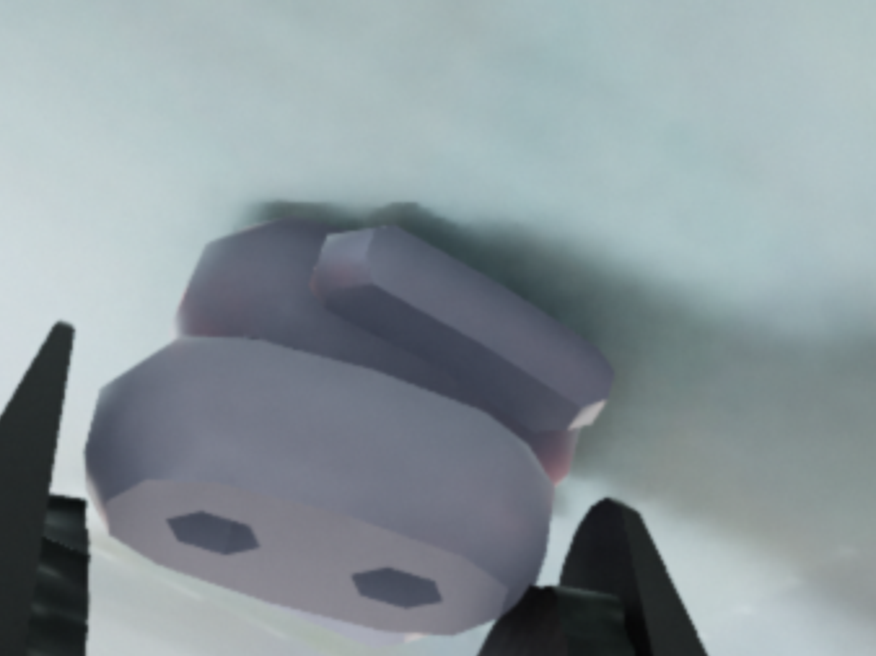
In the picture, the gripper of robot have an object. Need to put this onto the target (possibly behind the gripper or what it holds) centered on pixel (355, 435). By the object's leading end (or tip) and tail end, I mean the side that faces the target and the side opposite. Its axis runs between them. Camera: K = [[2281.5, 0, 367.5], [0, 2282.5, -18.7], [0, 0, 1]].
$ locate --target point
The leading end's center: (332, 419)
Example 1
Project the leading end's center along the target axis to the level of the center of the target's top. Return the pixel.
(349, 372)
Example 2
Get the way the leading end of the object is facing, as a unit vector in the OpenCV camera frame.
[0.16, -0.79, 0.60]
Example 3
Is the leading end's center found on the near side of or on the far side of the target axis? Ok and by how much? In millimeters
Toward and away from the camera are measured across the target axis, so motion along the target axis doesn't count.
6.5 mm to the near side
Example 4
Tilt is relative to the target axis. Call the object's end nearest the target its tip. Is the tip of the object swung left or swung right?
It's swung left.
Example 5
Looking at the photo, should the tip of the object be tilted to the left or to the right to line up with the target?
To the right.
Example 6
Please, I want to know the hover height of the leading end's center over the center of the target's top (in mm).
2.6
